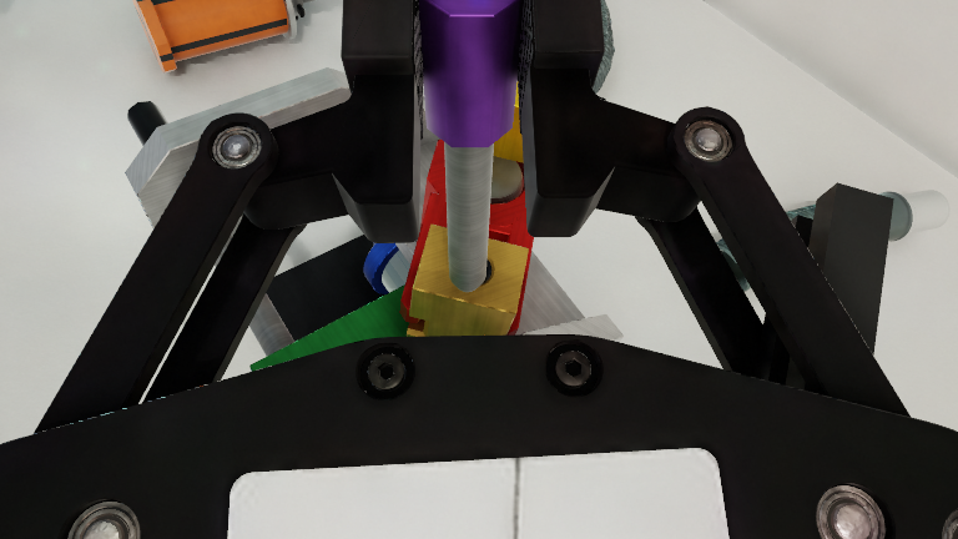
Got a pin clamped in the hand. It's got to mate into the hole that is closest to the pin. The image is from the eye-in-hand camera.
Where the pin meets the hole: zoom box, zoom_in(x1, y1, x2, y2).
zoom_in(360, 160, 550, 350)
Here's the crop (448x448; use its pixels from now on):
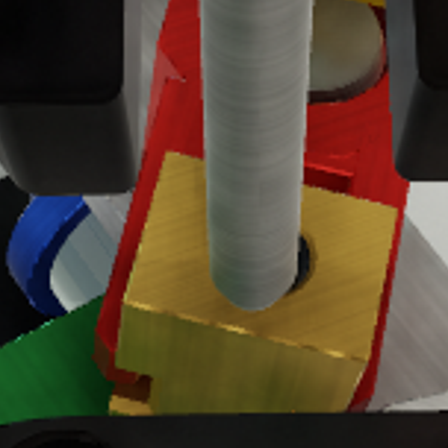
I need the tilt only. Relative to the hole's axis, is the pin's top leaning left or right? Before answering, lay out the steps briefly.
Leading end at (252, 288)
30 mm back along its center line: (255, 99)
If it were straight, that would be at (303, 104)
The difference has a component of 48.3 px left
At about 12.98 px/mm, that's 48.3 / 12.98 = 3.7 mm
Its top leans asin(3.7 / 30) = 7° that way, so its leading end points right
=> left
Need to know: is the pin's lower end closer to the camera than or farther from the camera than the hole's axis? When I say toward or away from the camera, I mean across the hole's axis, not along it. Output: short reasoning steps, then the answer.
Leading end at (252, 288), hole at (264, 253)
Gap along the axis ≈ 3.8 mm
Pushed straight in, it lands at (247, 306)
Its miss has a component of 55.7 px closer to the camera
Scale that way ≈ 8.94 px/mm
Offset = 55.7 / 8.94 = 6.2 mm
=> closer
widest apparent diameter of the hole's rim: 90 px
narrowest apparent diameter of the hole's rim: 77 px
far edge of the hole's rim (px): (275, 216)
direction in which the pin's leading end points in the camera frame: [-0.02, 0.51, 0.86]
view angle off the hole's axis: 31 degrees
